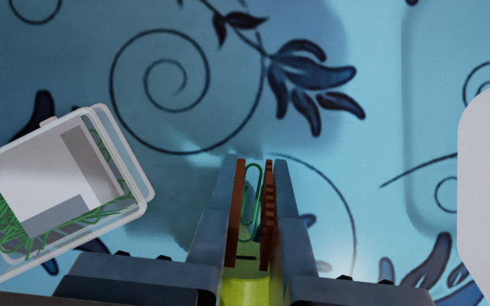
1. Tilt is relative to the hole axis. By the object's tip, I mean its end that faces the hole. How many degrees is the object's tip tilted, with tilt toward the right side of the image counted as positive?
-5°
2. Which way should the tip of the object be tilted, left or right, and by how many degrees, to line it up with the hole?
Right, 5 degrees
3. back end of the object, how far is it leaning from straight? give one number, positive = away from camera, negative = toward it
+3°
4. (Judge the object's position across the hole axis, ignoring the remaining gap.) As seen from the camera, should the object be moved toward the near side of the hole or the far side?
near
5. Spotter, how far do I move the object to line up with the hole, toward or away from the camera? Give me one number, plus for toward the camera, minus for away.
+8.3 mm
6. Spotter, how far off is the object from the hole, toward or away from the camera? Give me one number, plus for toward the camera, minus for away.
-8.3 mm
